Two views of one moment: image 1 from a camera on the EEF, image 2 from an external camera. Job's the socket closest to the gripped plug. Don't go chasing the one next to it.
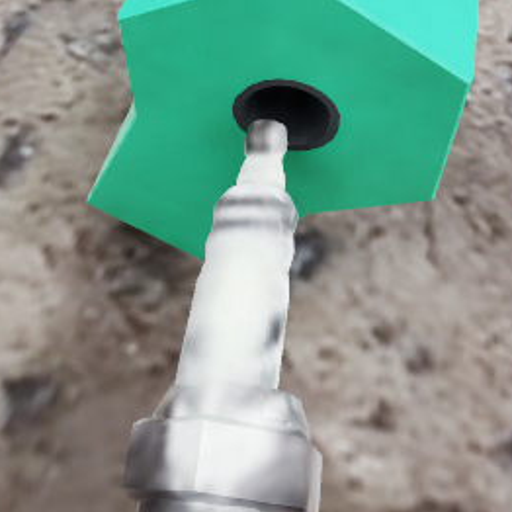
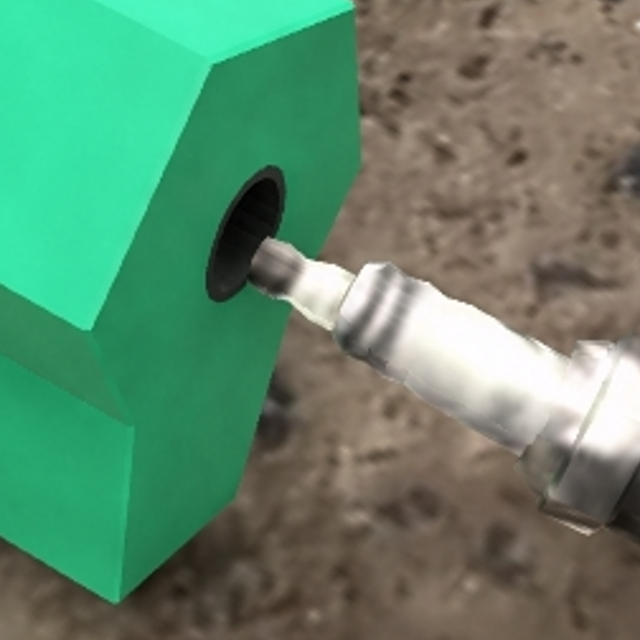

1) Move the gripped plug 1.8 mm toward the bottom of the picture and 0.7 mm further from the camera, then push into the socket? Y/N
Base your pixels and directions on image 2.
No. That move goes the wrong way. Tilt the gripped plug's rear end 10° nearer to the camera, pivoting on its leading end. Shift the gripped plug 1.8 mm toward the top of the picture and 0.7 mm further from the camera. Then slide it straight in.
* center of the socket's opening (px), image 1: [285, 116]
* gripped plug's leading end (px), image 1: [267, 129]
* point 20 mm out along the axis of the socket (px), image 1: [250, 239]
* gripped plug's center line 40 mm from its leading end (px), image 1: [218, 443]
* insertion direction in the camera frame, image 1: [0.21, -0.73, 0.65]
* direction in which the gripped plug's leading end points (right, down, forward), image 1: [0.12, -0.83, 0.55]
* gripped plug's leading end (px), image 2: [258, 260]
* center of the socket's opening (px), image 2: [246, 235]
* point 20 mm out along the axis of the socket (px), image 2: [405, 320]
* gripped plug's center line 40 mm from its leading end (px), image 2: [591, 427]
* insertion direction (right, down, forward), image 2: [-0.87, -0.48, 0.14]
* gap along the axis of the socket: 2.7 mm
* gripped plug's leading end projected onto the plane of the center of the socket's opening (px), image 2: [236, 248]
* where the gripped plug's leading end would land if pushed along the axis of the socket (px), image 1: [272, 114]
